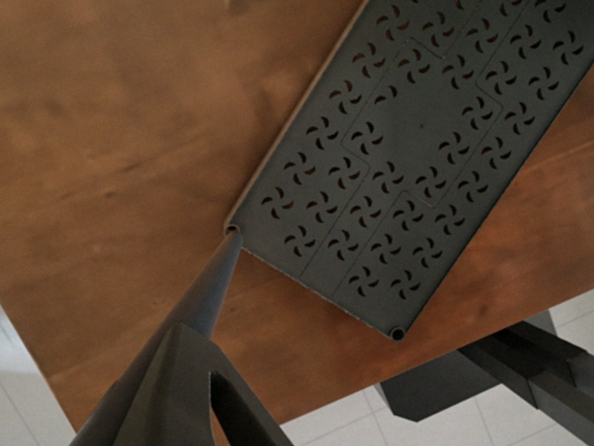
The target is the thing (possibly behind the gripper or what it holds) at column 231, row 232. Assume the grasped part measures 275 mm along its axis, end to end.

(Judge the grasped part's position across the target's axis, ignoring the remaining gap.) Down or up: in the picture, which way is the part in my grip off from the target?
down
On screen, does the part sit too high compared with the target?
No
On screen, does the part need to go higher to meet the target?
Yes
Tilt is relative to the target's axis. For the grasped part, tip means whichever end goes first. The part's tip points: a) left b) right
b
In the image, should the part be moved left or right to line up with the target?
Left
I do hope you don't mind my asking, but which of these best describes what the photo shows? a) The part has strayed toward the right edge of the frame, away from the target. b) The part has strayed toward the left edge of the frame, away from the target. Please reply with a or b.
a
